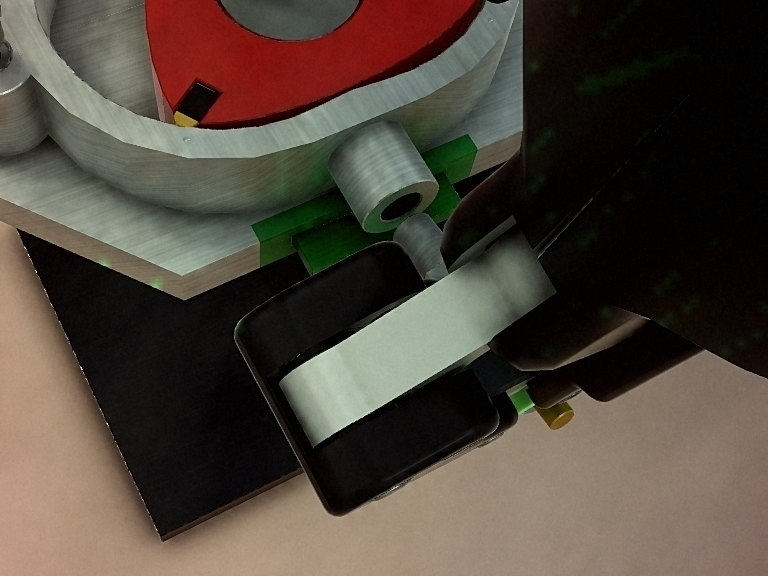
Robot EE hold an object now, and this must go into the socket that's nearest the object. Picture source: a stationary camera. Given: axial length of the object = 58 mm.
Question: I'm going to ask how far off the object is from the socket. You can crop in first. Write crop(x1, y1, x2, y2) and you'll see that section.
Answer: crop(360, 170, 490, 300)
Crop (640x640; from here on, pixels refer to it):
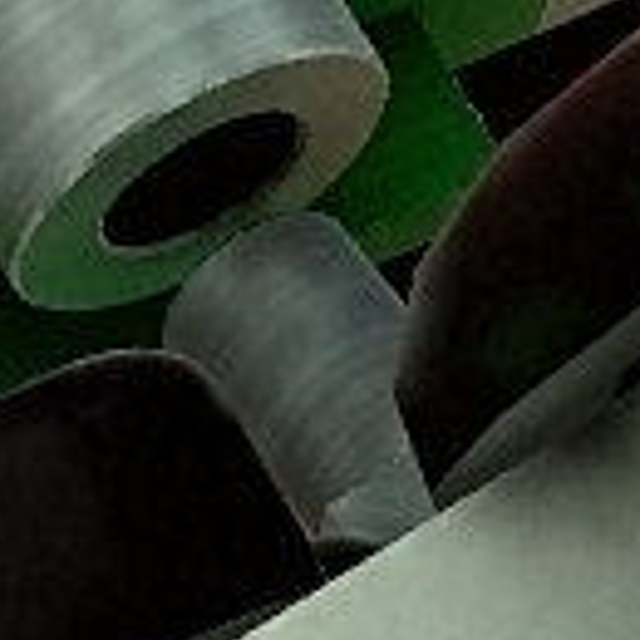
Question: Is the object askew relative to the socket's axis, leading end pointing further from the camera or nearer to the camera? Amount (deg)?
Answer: 11 degrees further
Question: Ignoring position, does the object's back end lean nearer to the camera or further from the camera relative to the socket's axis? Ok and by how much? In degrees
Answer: 11 degrees nearer
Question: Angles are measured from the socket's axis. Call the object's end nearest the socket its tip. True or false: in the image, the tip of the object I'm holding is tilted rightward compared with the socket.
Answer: False
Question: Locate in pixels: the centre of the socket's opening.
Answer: [202, 183]
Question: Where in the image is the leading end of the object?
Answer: [250, 286]
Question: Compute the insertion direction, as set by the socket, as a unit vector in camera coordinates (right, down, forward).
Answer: [-0.47, -0.83, 0.31]
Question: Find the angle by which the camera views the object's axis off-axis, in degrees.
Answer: 59
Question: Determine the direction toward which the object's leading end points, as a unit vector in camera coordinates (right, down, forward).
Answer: [-0.52, -0.70, 0.49]
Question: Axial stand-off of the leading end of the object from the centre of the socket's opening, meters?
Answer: 0.006 m
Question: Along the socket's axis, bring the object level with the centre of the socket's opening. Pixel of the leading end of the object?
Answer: [193, 189]
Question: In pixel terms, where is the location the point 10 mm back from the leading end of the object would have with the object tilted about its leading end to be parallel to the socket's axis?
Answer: [356, 464]
